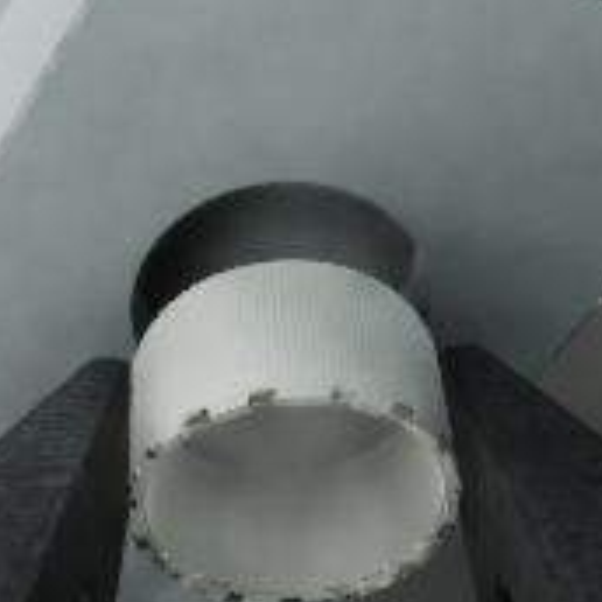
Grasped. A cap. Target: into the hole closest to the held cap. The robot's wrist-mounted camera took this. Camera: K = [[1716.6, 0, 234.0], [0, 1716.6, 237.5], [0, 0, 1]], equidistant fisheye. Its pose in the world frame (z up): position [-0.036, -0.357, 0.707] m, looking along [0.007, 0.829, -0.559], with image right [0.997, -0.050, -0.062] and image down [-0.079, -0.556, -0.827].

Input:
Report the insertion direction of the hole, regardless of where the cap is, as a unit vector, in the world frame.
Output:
[0.00, 1.00, 0.00]
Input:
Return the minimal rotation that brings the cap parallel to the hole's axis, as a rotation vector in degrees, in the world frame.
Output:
[-7, 0, 1]
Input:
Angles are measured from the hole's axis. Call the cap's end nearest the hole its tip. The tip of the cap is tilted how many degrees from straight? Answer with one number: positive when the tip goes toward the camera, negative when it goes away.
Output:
+7°
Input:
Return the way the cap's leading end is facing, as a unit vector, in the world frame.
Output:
[0.02, 0.99, 0.13]
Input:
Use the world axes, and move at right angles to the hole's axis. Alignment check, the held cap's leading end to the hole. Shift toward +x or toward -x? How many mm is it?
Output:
+x, 0.5 mm
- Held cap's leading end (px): (283, 366)
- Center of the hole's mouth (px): (281, 309)
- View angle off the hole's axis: 37°
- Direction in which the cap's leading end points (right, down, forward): [-0.04, -0.66, 0.75]
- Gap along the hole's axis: 9.3 mm
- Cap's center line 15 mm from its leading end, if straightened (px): (295, 468)
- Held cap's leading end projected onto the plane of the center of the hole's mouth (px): (277, 310)
